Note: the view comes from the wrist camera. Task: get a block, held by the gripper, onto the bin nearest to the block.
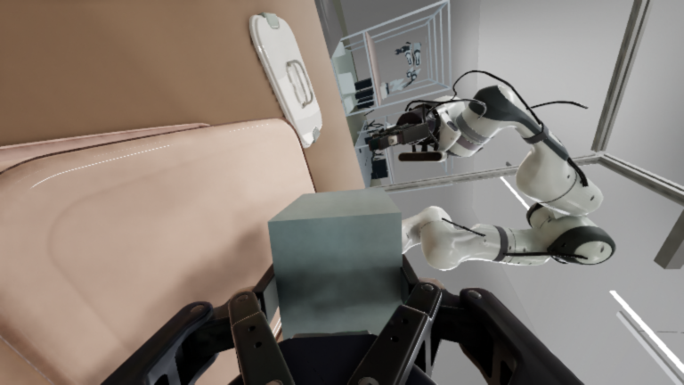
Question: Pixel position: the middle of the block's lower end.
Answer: x=294, y=256

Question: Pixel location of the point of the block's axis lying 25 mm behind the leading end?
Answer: x=324, y=255

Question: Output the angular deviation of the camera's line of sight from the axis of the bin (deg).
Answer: 51.9°

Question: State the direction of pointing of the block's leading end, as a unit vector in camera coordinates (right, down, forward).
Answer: [-1.00, 0.07, 0.05]

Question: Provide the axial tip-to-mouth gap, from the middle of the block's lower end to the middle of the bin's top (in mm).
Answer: 42.1 mm

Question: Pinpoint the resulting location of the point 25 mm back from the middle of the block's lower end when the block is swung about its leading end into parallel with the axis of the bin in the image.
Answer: x=322, y=255

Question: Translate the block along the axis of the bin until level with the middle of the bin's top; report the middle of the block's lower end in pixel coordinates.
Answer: x=252, y=259

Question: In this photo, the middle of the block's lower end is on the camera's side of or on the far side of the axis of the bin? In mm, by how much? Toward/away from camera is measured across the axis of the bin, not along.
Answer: Camera's side, 15.5 mm

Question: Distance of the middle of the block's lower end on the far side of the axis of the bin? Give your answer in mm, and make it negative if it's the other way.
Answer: -15.5

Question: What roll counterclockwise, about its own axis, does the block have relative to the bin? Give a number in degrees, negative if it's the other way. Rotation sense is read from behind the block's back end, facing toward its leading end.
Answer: -12.3

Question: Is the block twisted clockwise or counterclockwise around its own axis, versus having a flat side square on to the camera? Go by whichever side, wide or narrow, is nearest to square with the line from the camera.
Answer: Counterclockwise

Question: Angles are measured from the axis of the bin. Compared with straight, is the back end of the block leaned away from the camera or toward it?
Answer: Away from the camera

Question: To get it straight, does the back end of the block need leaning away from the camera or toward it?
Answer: Toward the camera

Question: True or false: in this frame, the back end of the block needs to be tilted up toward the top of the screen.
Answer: True

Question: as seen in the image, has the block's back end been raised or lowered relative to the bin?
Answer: it's been lowered.

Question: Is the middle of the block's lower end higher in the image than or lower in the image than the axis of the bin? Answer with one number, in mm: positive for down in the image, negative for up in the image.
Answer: 28.3
